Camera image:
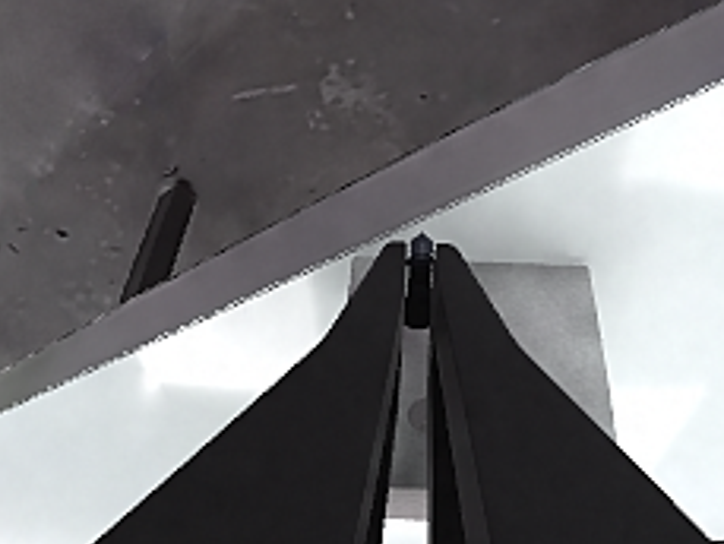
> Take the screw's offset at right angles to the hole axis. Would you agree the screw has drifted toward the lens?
No
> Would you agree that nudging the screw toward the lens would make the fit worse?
No
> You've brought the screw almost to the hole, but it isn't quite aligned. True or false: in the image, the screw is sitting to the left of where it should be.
True
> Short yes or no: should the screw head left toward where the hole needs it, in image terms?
No
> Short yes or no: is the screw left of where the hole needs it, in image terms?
Yes
